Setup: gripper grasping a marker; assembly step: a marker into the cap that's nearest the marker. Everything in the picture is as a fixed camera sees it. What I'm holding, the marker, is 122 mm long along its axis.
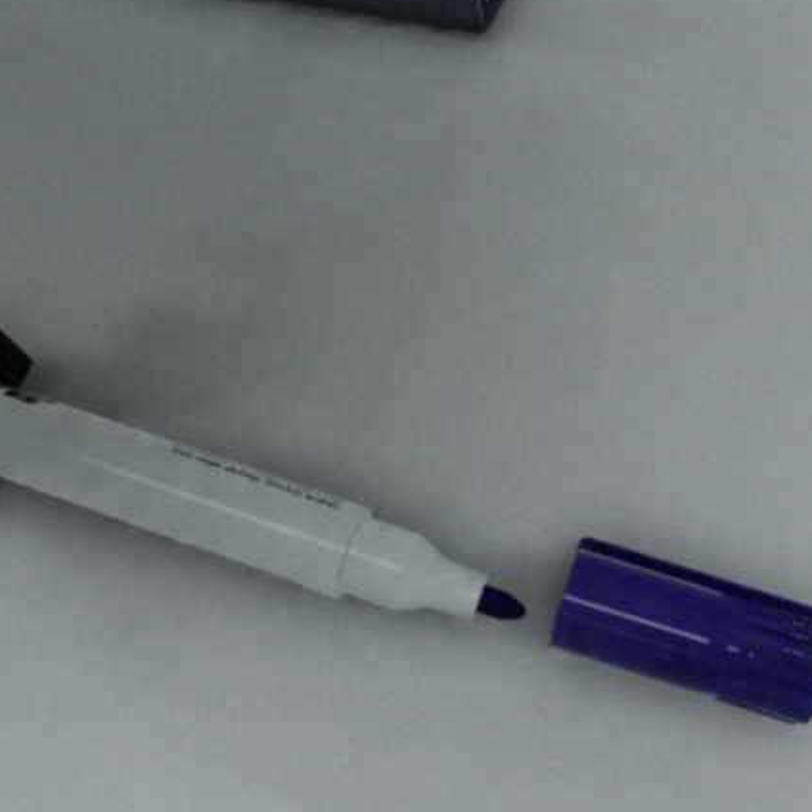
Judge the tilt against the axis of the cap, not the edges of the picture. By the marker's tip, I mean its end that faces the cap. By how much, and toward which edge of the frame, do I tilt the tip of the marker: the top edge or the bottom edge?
2° toward the top edge
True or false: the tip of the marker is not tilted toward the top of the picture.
True
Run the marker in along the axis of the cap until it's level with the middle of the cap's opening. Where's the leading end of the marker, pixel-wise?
[555, 623]
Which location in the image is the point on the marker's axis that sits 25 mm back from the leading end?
[374, 561]
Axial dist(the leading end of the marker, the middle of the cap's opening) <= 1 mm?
no
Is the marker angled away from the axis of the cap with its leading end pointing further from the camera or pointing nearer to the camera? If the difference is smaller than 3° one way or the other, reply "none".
further
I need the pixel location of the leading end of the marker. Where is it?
[526, 614]
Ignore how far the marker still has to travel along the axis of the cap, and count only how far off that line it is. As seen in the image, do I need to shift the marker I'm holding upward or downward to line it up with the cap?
upward
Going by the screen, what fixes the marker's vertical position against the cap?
Bring it higher
